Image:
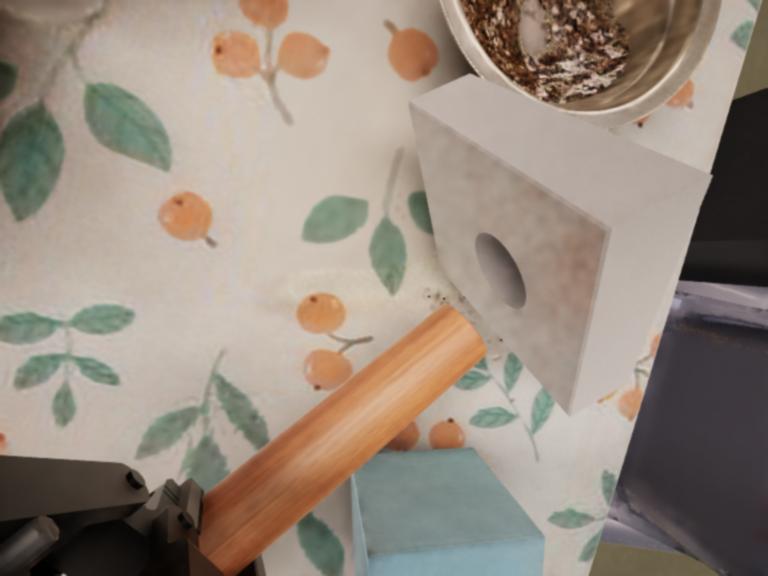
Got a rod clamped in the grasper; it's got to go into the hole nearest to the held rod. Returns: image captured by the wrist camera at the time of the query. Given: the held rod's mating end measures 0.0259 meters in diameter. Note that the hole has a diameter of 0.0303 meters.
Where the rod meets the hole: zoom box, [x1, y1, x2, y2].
[210, 170, 570, 530]
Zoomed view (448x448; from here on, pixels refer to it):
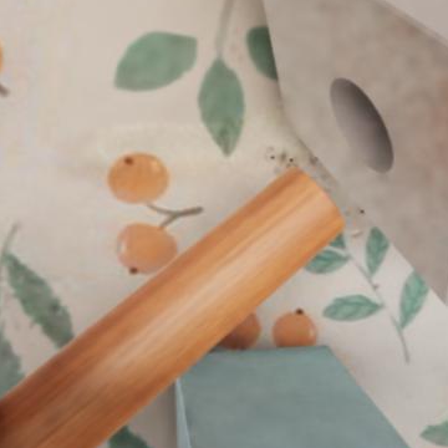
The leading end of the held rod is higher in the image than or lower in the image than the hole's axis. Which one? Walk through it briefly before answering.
Leading end at [316, 197], hole at [359, 125]
Gap along the axis ≈ 17.0 mm
Pushed straight in, it lands at [363, 173]
Its miss has a component of 43.3 px toward the bottom of the picture
Scale that way ≈ 3.35 px/mm
Offset = 43.3 / 3.35 = 12.9 mm
Final answer: Lower
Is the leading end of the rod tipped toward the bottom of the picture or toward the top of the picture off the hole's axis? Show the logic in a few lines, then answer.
Leading end at [316, 197]
50 mm back along its center line: [190, 302]
If it were straight, that would be at [173, 274]
The difference has a component of 32.9 px toward the bottom of the picture
At about 3.42 px/mm, that's 32.9 / 3.42 = 9.6 mm
Its tail end leans asin(9.6 / 50) = 11° that way, so its leading end points toward the top of the picture
Final answer: Up
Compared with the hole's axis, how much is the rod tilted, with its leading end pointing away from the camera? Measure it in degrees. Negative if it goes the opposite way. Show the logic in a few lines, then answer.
If it were straight, the rod would be seen about 76° from end-on
It's seen about 76° from end-on
Its tail end leans 76 - 76 = 0°
Final answer: 0
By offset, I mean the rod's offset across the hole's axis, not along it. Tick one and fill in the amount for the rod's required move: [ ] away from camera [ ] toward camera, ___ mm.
Toward camera, 16.6 mm
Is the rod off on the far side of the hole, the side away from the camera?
Yes
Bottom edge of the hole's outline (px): [386, 172]
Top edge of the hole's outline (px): [333, 80]
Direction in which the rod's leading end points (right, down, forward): [0.78, -0.61, 0.15]
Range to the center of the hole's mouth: 14.8 cm
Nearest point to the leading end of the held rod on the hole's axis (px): [308, 152]
